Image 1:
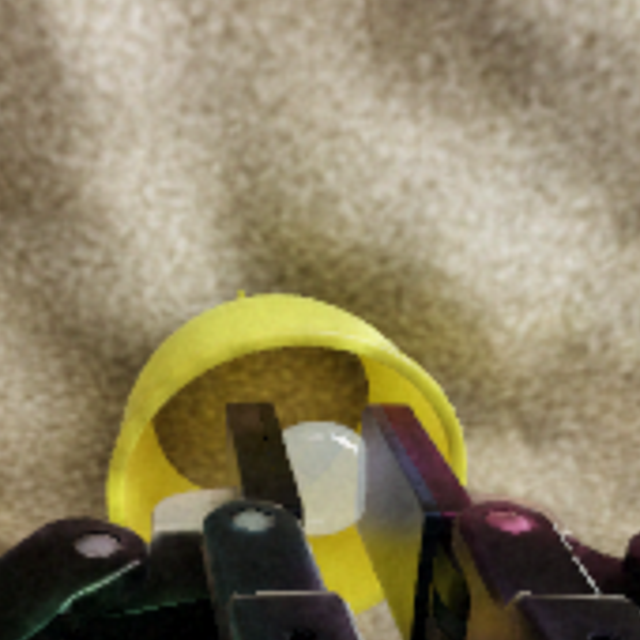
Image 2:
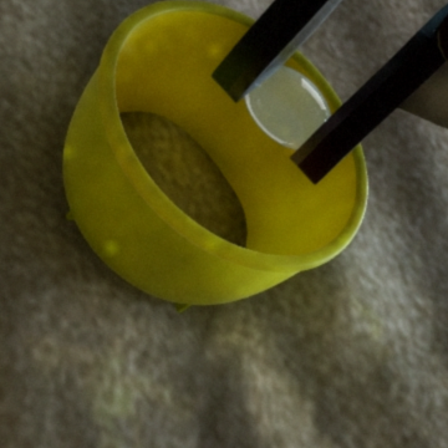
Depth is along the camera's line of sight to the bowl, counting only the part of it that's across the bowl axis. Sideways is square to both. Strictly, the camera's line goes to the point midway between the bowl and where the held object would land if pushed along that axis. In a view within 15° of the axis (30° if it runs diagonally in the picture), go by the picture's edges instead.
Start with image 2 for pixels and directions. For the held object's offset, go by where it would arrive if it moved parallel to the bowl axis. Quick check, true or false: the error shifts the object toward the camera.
False
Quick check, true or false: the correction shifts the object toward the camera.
True
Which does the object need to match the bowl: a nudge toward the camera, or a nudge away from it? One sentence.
It needs a nudge toward the camera.
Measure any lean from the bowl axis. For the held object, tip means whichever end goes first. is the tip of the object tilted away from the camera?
no
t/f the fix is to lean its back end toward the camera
true
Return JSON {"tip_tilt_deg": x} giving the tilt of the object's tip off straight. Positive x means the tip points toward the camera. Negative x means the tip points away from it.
{"tip_tilt_deg": 8}
